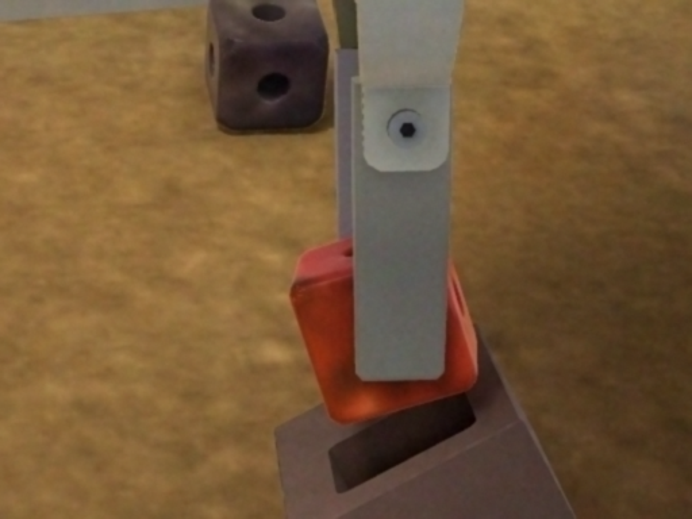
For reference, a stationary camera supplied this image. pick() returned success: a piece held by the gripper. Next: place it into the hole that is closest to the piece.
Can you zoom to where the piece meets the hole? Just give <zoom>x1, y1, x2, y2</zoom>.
<zoom>280, 189, 610, 519</zoom>
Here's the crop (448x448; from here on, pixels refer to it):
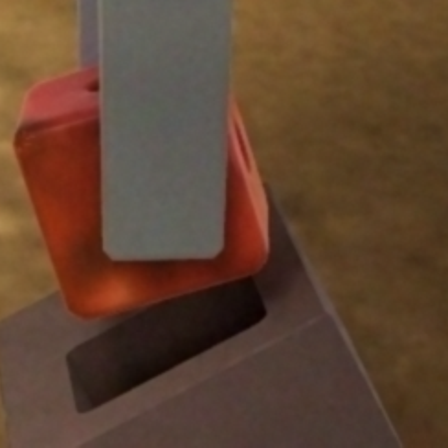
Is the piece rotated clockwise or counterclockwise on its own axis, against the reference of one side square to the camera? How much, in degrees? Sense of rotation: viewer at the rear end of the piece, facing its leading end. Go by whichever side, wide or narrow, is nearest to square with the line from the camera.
7 degrees clockwise
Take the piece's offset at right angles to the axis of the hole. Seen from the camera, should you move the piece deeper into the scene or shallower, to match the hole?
Shallower
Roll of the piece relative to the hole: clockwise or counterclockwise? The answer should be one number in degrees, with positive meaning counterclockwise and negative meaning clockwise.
-7
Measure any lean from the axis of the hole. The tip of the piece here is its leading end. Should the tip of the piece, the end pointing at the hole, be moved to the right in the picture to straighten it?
Yes
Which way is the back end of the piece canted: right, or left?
It's canted right.
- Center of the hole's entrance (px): [163, 335]
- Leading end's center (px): [174, 270]
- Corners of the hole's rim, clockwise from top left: [64, 352], [244, 258], [269, 317], [77, 417]
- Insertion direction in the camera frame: [0.46, 0.85, 0.23]
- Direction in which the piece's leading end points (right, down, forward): [0.30, 0.93, 0.22]
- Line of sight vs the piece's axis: 74 degrees
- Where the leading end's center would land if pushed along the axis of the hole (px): [197, 312]
